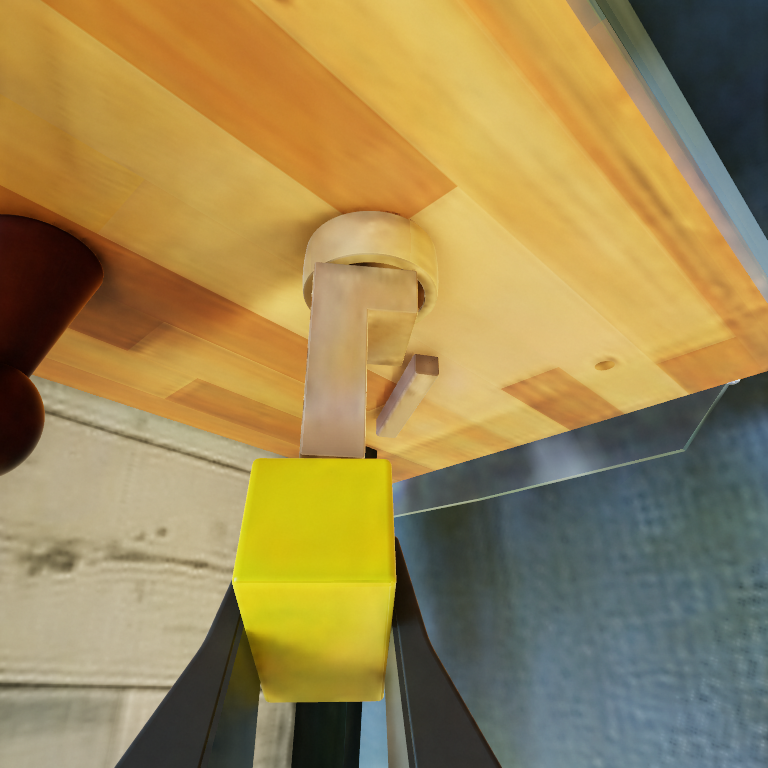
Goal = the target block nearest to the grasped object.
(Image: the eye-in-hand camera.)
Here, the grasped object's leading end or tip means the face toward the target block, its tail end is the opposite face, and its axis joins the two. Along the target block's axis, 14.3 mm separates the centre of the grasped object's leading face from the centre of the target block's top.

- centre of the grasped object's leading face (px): (326, 534)
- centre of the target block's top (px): (330, 477)
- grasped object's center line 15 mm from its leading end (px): (323, 592)
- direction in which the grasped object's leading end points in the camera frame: [-0.02, -0.69, 0.72]
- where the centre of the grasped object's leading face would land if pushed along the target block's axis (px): (329, 477)
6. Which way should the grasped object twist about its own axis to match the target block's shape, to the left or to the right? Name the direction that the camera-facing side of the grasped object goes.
right
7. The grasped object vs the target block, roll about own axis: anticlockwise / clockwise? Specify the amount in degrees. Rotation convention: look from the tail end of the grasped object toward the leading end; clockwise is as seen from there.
4° anticlockwise
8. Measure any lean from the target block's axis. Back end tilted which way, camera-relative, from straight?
Toward the camera.
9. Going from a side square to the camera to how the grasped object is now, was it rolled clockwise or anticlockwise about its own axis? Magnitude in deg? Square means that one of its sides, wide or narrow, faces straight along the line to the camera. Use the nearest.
3° anticlockwise
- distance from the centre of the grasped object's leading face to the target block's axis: 0.0003 m
